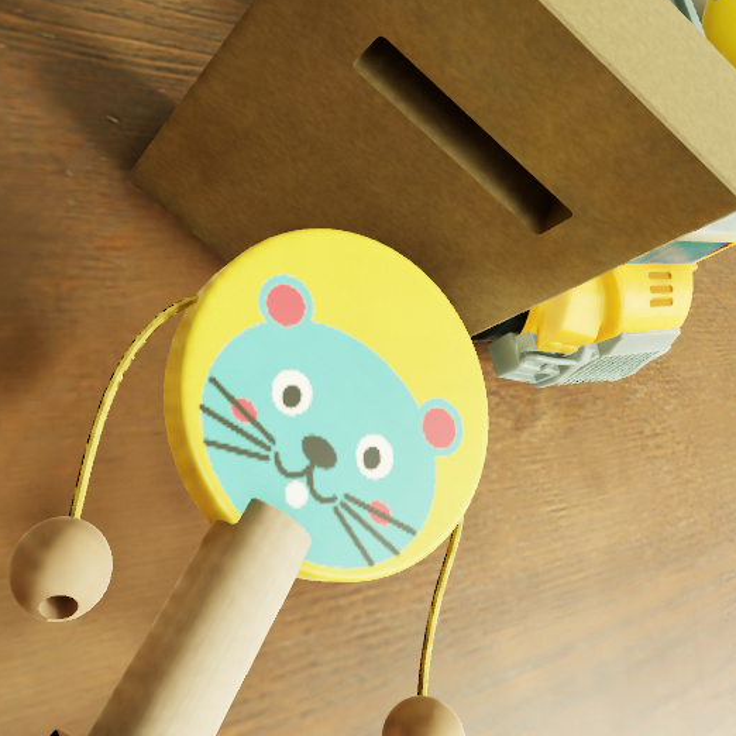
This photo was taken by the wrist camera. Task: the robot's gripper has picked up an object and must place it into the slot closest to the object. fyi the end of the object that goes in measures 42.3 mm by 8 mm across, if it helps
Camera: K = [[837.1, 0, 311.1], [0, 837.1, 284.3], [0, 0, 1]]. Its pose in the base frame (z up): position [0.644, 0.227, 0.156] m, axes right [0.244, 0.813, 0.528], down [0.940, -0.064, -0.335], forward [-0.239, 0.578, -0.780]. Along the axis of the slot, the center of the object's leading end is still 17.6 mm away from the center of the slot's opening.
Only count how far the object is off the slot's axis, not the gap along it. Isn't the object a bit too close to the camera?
No

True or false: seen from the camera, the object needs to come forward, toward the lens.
True

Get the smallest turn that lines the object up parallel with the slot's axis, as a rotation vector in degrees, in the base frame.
[-4, -4, -2]

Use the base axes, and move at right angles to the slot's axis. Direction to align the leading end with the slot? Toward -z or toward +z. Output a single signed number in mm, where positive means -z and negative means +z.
-13.5

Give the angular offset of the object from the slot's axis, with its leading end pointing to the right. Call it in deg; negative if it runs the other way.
0.6

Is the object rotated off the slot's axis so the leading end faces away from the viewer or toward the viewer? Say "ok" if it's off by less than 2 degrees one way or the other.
toward

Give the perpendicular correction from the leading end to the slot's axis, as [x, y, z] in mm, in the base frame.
[-5.2, -4.9, 13.5]
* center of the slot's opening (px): [463, 140]
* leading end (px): [404, 272]
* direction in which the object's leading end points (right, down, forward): [0.45, -0.74, 0.50]
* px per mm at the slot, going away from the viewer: 4.8
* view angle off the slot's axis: 40.8 degrees
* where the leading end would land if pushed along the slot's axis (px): [440, 204]
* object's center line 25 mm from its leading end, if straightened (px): [343, 389]
